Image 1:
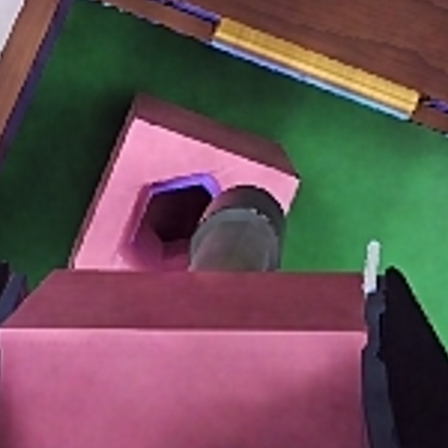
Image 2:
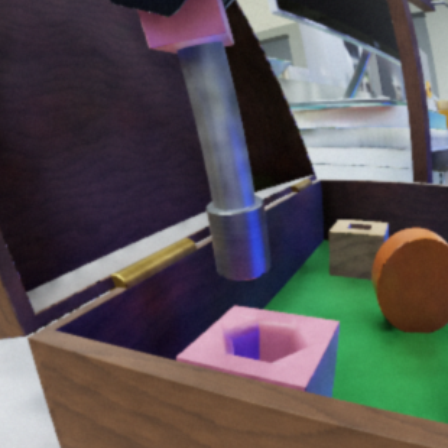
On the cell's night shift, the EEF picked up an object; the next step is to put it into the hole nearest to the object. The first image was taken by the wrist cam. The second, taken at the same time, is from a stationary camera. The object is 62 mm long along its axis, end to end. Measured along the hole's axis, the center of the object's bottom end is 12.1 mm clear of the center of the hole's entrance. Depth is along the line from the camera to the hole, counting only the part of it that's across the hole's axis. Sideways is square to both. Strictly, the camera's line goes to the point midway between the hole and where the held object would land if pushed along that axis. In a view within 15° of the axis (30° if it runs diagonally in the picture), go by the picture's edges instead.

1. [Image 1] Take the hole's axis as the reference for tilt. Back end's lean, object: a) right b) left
b
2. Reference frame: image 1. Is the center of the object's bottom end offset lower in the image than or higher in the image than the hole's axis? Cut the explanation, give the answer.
Higher
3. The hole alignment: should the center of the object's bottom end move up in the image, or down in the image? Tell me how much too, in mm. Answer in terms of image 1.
4 mm down
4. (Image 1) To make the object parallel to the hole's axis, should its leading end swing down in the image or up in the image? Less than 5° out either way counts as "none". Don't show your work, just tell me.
none
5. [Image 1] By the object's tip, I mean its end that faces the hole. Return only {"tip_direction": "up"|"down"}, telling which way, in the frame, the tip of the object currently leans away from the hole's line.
{"tip_direction": "down"}
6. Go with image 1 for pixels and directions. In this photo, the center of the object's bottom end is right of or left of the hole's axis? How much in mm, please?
8 mm right
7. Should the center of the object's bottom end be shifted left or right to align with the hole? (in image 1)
Left
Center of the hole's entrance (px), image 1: [183, 236]
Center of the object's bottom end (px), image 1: [244, 228]
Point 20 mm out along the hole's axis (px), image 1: [186, 279]
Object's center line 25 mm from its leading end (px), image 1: [225, 279]
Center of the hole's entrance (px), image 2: [264, 338]
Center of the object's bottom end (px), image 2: [244, 267]
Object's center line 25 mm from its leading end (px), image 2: [224, 146]
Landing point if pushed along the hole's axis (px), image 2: [246, 321]
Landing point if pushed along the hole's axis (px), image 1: [238, 206]
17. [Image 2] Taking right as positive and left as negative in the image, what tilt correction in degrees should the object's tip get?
-3°
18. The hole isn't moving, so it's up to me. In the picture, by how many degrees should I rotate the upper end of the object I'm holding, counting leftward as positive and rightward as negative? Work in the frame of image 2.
-3°
